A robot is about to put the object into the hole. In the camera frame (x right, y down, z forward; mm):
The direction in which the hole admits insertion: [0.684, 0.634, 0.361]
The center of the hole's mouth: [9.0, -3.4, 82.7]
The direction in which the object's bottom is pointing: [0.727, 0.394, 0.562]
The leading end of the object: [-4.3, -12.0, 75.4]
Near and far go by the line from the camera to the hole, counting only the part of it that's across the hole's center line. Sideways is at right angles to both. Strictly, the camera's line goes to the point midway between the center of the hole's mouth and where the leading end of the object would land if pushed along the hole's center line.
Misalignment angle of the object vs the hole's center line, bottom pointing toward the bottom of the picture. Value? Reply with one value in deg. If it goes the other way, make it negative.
-10

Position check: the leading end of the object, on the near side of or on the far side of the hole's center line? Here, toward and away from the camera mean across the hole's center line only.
near side

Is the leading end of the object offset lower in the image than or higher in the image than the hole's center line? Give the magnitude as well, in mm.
2.6 mm lower

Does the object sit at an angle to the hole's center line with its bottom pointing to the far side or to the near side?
far side
